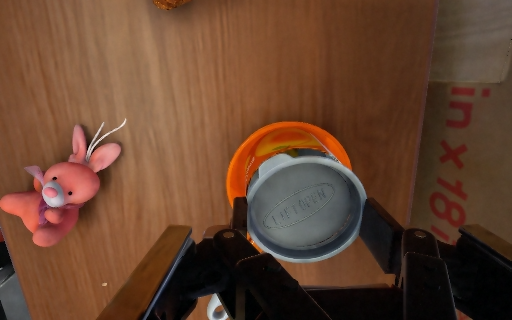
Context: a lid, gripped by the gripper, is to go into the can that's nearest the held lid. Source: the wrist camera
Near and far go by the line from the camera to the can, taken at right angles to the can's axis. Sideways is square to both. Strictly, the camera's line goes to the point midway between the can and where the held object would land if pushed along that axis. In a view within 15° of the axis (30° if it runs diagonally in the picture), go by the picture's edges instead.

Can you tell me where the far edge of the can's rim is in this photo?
(316, 238)
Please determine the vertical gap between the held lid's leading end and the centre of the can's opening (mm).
12.2 mm
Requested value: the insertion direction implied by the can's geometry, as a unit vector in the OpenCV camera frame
[-0.04, -0.30, 0.95]
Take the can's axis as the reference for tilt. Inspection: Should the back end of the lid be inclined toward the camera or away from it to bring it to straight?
The back end should be inclined 4.1° toward the camera.
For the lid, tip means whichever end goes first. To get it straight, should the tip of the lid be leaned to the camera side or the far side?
Lean it 4.1° to the far side.
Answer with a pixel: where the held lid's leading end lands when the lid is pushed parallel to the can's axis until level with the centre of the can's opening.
(298, 196)
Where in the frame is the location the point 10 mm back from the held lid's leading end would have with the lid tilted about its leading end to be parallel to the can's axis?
(306, 214)
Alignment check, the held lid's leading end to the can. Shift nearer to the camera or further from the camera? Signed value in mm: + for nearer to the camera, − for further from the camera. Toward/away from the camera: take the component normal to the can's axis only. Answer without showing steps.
-0.4
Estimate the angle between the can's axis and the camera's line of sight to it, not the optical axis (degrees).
26.7 degrees
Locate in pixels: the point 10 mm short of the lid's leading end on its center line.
(305, 215)
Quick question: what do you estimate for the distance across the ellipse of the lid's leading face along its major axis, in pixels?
108 px
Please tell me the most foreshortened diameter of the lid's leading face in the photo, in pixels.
92 px
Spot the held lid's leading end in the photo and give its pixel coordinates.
(302, 205)
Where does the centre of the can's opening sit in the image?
(298, 197)
